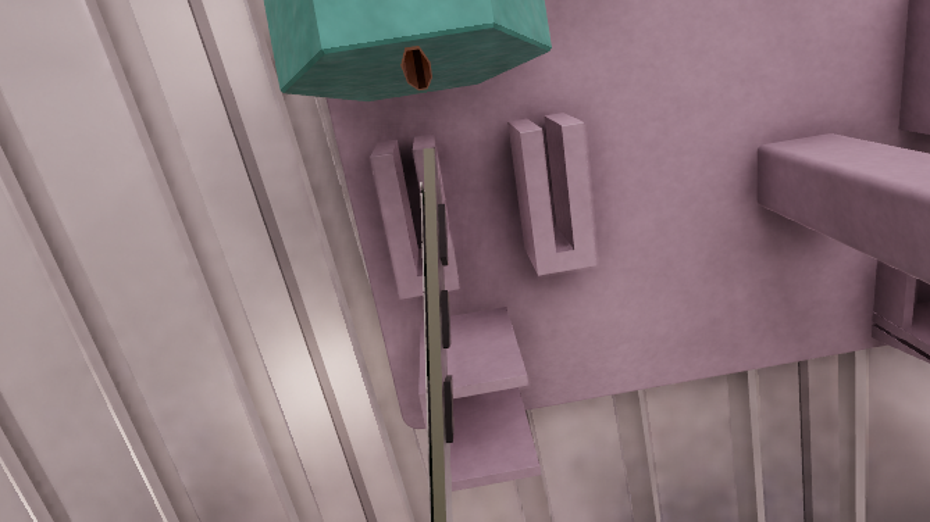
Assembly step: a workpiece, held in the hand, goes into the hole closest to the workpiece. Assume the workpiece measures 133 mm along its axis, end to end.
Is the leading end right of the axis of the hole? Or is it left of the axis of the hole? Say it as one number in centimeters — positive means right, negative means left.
-0.02

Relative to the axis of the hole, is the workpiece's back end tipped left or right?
Left

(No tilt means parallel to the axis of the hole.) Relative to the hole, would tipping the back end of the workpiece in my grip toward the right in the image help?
Yes

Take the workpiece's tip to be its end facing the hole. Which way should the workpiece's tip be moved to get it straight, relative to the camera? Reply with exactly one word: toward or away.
toward

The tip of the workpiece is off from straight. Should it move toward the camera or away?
toward

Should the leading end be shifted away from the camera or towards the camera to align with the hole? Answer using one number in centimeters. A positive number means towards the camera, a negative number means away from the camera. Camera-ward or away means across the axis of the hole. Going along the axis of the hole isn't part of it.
-0.69

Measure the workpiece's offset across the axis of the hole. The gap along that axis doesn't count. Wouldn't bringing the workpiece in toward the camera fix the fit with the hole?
No

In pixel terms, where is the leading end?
[434, 176]

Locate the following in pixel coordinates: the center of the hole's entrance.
[417, 72]

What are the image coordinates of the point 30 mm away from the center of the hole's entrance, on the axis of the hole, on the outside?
[444, 232]

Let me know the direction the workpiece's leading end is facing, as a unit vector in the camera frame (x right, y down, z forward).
[-0.04, -0.98, 0.18]

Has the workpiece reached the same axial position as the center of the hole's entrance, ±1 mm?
No

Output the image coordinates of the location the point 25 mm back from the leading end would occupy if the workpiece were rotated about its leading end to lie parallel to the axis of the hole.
[457, 315]

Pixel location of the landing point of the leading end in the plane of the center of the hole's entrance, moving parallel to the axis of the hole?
[415, 63]

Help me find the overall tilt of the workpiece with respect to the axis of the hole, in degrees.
15.2 degrees
